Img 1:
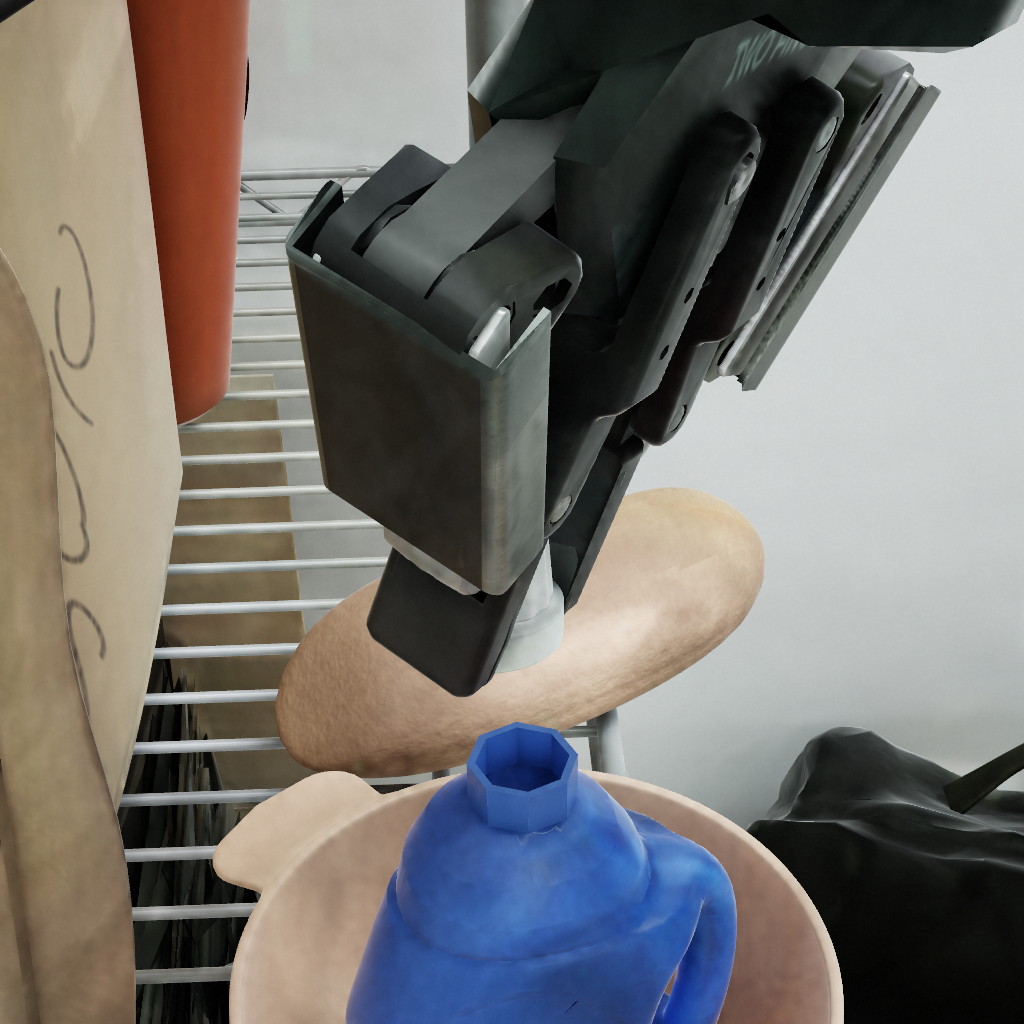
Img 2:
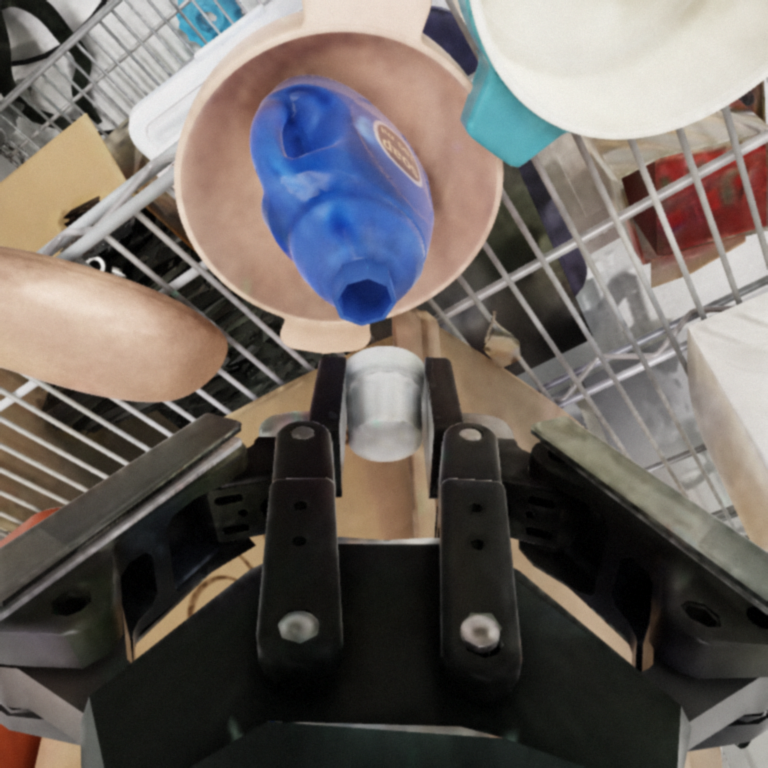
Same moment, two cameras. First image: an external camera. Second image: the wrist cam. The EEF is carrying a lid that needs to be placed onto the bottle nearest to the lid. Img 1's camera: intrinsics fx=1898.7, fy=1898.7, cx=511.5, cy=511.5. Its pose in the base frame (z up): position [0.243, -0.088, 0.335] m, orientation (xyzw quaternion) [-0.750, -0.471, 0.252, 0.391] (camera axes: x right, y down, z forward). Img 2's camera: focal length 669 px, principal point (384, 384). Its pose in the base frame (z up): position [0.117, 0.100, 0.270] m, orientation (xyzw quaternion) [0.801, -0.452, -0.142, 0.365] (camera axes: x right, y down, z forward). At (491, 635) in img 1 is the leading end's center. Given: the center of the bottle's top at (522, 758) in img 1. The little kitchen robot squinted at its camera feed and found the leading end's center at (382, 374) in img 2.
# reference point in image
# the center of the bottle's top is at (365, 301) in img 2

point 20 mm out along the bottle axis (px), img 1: (522, 670)
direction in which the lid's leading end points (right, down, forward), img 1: [0.05, 0.88, 0.48]
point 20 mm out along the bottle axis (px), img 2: (370, 345)
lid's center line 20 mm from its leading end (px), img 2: (385, 432)
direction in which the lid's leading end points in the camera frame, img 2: [-0.04, -0.78, 0.63]
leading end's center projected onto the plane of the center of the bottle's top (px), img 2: (373, 311)
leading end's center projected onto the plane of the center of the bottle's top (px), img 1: (494, 759)
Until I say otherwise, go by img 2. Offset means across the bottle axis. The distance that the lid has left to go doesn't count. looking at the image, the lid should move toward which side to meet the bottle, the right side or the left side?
the left side
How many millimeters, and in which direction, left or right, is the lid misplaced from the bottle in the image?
2 mm, right
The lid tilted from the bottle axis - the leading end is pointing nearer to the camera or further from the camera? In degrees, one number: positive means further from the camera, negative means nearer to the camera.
-5
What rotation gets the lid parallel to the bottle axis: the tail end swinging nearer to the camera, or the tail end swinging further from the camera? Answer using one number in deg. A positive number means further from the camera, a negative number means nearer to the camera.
-5
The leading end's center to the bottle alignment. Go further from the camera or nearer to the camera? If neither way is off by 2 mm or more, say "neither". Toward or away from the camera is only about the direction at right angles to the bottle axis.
nearer
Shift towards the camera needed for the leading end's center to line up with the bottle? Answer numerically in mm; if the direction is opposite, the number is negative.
5
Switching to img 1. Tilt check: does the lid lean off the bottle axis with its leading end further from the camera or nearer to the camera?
nearer
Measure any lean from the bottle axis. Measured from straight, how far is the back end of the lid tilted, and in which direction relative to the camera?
6°, away from the camera
